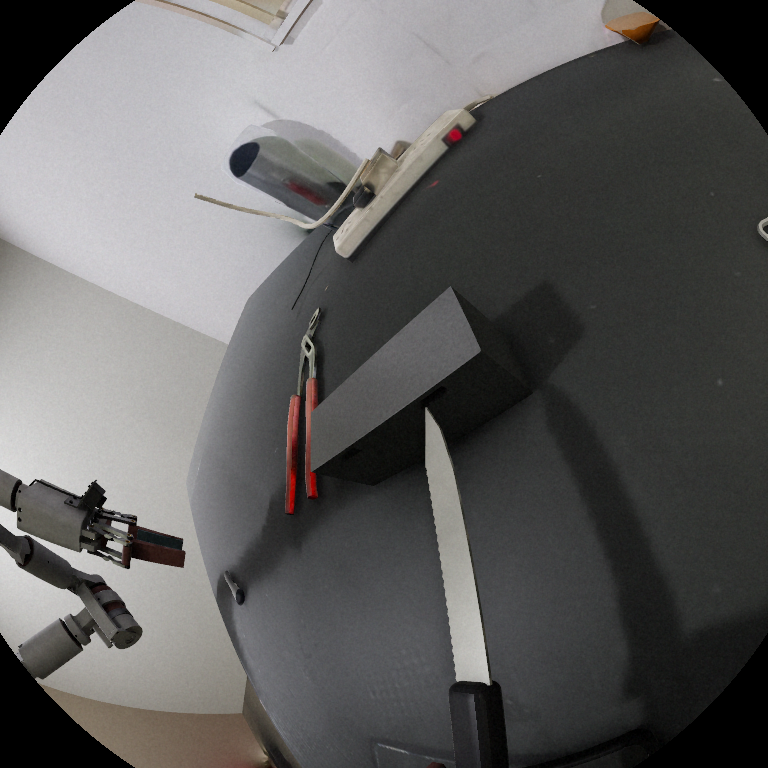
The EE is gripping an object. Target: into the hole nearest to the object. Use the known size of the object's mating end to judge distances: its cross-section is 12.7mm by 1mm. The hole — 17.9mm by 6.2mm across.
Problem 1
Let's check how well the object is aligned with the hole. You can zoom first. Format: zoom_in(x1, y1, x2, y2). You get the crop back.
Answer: zoom_in(340, 320, 520, 500)
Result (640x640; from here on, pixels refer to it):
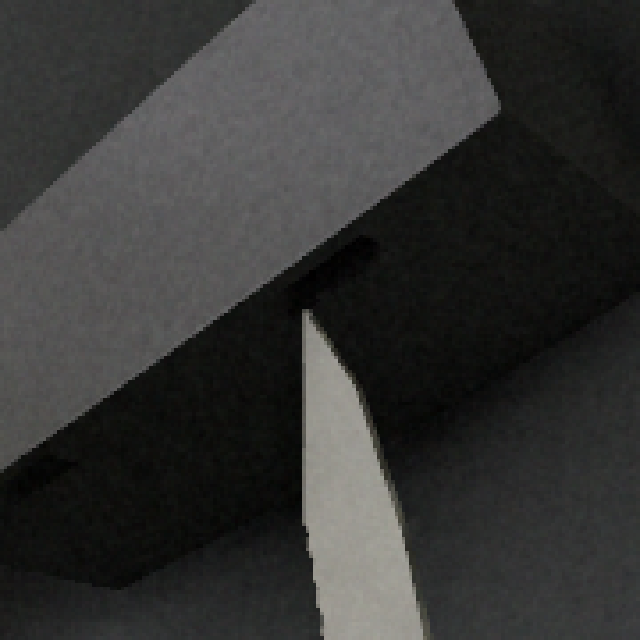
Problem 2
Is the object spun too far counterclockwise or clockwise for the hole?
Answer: Counterclockwise
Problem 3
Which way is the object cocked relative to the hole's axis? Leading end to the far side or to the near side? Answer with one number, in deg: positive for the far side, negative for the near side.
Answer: 3.8
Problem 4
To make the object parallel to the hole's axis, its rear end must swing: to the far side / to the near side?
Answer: Far side
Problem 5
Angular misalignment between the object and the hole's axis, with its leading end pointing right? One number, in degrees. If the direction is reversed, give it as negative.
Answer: 1.5
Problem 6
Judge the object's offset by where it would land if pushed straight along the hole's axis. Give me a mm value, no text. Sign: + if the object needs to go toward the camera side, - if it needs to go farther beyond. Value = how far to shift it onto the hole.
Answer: -3.7
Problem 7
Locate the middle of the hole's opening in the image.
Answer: (325, 280)
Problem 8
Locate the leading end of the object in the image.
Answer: (307, 310)
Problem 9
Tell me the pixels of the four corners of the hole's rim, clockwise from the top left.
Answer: (258, 307), (362, 233), (393, 251), (290, 322)
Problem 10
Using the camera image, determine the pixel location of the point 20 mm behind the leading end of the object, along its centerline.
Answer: (335, 452)
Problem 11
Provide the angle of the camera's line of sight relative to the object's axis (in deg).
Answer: 53.1
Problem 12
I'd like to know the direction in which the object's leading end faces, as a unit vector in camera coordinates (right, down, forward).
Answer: [-0.08, -0.74, 0.67]
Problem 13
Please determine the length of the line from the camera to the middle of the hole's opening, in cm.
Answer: 14.2 cm
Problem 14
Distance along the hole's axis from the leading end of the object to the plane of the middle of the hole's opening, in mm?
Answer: 6.2 mm
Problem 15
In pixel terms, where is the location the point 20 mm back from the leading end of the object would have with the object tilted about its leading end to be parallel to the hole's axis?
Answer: (341, 456)
